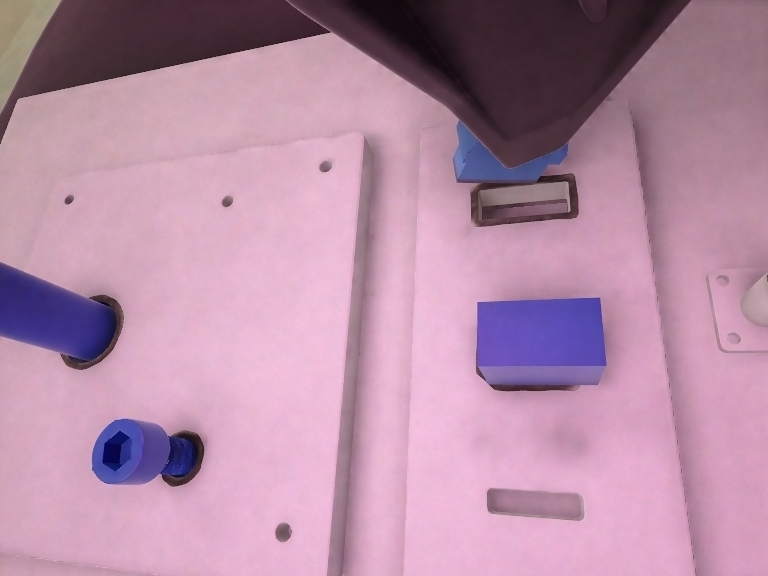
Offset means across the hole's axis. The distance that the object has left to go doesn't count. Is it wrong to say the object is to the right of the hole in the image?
Yes
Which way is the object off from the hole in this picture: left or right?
left
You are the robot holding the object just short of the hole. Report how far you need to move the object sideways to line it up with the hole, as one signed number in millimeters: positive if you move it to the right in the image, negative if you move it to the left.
+5 mm
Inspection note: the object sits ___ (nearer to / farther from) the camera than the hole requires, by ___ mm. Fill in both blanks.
Farther from, 5 mm
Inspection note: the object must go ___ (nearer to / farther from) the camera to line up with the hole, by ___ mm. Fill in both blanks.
Nearer to, 5 mm
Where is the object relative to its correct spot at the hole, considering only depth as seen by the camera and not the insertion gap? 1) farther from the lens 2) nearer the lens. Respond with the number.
1
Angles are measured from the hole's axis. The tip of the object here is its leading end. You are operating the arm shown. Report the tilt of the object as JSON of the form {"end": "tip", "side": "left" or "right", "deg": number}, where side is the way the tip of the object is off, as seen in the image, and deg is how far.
{"end": "tip", "side": "left", "deg": 25}
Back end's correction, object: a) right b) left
b
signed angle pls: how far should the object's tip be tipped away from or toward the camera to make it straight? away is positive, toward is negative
+3°
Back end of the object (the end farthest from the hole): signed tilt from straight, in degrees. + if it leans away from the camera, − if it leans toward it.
3°
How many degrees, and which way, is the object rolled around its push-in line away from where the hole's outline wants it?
9° counterclockwise.
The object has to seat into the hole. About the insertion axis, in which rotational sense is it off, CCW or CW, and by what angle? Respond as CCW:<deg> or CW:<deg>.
CCW:9
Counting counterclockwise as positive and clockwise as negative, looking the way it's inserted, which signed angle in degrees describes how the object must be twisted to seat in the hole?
-9°
